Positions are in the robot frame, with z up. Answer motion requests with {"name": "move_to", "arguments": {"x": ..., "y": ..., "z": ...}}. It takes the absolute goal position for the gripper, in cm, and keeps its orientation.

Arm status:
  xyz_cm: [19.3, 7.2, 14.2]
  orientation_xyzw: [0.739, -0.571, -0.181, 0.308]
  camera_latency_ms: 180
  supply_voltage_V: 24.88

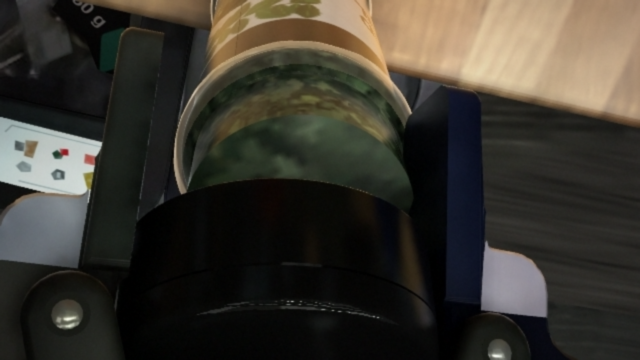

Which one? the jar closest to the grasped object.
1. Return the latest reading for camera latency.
180 ms
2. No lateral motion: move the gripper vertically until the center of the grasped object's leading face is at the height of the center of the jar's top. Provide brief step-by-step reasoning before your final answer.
Now at [19.3, 7.2, 14.2]
Move by [0.0, 0.0, -1.2]
x: 19.3 + 0.0 = 19.3
y: 7.2 + 0.0 = 7.2
z: 14.2 - 1.2 = 13.0
Final answer: {"name": "move_to", "arguments": {"x": 19.3, "y": 7.2, "z": 13.0}}
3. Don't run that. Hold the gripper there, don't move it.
{"name": "move_to", "arguments": {"x": 19.3, "y": 7.2, "z": 14.2}}
